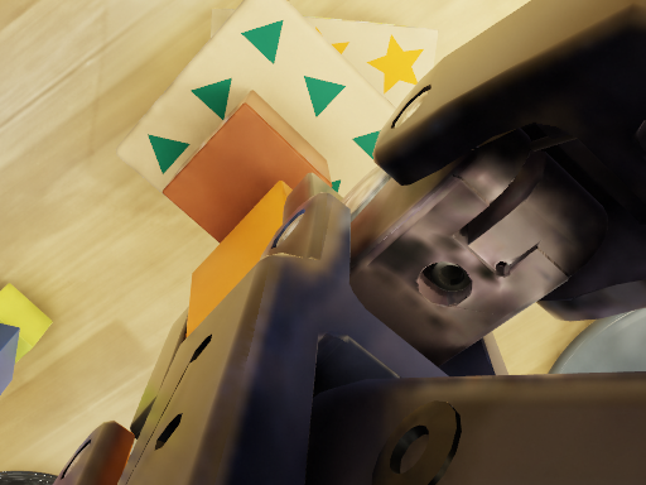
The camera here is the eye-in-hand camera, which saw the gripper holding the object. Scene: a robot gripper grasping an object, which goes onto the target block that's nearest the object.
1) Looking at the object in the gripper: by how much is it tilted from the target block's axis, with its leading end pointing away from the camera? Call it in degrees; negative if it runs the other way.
-3
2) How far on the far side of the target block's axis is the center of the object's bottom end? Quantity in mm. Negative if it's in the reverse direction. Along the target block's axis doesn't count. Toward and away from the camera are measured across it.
11.2
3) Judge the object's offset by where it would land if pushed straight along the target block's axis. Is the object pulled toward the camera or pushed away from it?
pushed
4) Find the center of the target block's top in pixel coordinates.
[247, 189]
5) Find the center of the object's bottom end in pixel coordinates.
[284, 266]
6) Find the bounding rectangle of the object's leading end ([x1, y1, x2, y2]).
[190, 178, 374, 346]
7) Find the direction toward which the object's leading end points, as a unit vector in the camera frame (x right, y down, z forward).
[-0.13, -0.38, 0.92]
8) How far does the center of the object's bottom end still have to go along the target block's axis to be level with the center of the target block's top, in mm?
Can't tell exactly when looking along the axis: roughly 10 to 25 mm. A look from the side would settle it.
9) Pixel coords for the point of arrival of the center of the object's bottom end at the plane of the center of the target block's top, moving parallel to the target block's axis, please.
[284, 246]
